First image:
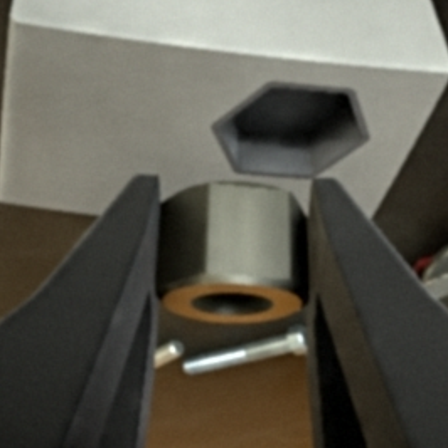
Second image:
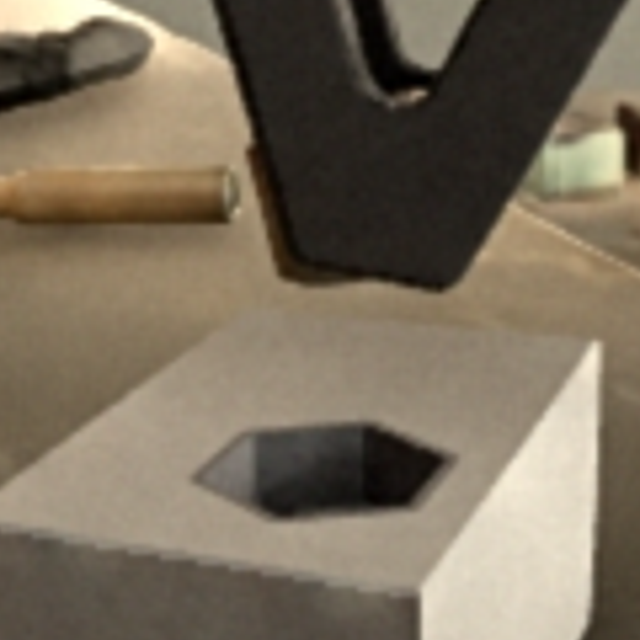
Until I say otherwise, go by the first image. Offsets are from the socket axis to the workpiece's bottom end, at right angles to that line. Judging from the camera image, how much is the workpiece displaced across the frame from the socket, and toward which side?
8.8 mm toward the left
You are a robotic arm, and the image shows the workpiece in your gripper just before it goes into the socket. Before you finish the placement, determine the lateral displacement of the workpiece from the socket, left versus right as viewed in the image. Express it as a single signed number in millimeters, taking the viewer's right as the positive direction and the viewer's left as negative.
-8.8 mm
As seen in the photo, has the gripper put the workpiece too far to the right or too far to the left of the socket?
It has put it too far to the left.
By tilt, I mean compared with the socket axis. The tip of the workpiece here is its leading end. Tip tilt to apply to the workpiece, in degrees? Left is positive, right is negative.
+5°
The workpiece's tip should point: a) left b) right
a
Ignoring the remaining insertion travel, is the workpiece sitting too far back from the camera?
No.
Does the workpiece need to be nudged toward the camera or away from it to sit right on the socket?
Away from it
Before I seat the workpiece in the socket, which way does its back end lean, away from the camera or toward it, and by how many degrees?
Away from the camera, by 11 degrees.
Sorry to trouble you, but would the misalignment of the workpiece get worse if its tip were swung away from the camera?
No
